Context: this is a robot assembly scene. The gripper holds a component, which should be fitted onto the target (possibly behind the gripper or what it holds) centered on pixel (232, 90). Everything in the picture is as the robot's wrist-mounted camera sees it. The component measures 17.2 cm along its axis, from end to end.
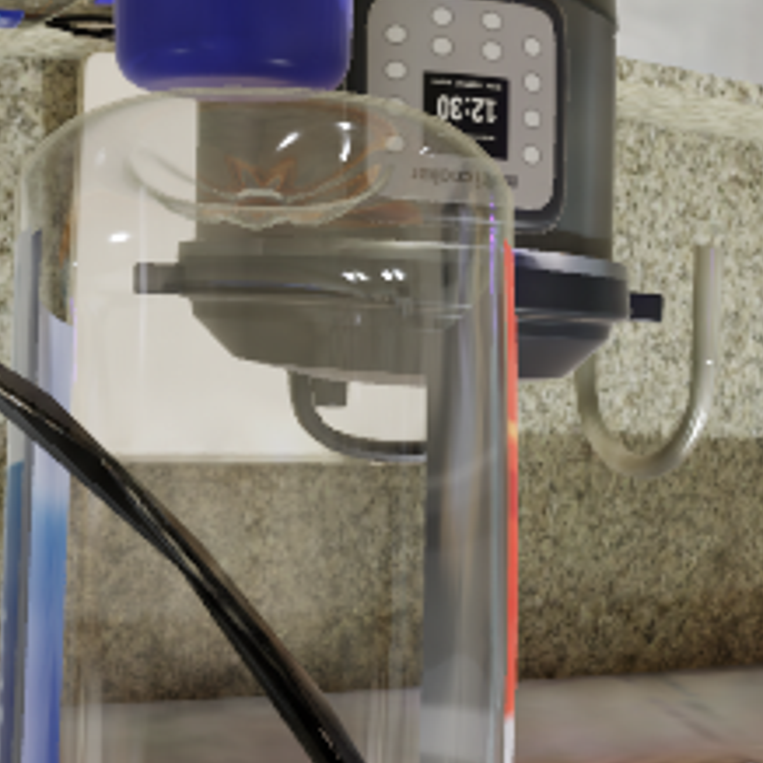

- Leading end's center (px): (258, 157)
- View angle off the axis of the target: 81.2°
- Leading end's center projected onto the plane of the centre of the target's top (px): (259, 96)
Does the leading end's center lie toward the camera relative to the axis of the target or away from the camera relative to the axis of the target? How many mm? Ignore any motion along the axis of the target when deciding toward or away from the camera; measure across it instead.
Unclear from this view: probably between 2.0 mm away and 15.0 mm away. A closer look or another angle would help.
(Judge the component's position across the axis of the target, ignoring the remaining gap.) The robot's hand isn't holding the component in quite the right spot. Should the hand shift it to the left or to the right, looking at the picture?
It should shift it to the left.
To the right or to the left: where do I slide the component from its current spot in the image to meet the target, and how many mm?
To the left, 3.5 mm
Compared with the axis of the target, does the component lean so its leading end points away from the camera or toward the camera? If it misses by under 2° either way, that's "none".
Away
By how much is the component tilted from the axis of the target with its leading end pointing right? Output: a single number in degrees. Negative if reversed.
-1.4
